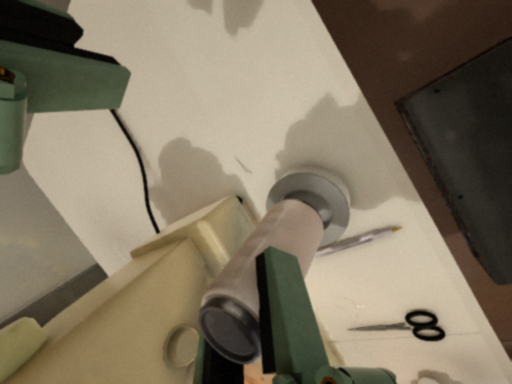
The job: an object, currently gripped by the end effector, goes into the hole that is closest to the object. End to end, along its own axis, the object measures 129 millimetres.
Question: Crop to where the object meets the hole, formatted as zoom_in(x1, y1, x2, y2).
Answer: zoom_in(180, 124, 440, 384)
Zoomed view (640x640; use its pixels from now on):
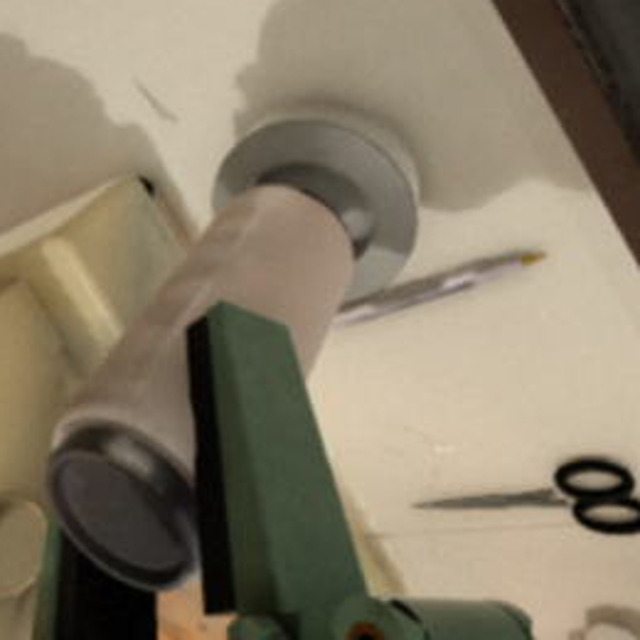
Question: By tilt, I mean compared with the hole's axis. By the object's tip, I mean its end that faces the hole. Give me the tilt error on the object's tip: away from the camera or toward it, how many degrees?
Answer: Away from the camera, 2°
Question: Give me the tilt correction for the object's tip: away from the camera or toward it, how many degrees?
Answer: Toward the camera, 2°
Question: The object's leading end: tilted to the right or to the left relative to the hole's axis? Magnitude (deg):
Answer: 3° right
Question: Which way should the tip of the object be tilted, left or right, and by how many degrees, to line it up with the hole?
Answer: Left, 3 degrees
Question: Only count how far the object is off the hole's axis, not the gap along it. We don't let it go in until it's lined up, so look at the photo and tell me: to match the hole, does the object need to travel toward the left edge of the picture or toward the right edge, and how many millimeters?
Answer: Toward the right edge, 4.2 mm
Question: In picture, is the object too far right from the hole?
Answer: No
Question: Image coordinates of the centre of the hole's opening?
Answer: [306, 217]
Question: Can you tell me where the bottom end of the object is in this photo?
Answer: [285, 240]
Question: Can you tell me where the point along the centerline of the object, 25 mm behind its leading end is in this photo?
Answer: [267, 269]
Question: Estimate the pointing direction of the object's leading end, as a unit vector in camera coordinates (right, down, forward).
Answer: [0.42, -0.31, 0.85]
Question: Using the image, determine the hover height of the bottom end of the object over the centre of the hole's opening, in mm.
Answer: 24.1
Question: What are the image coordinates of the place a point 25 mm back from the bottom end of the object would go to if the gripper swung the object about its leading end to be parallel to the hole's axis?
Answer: [269, 272]
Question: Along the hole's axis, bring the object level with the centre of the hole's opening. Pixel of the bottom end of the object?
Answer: [297, 214]
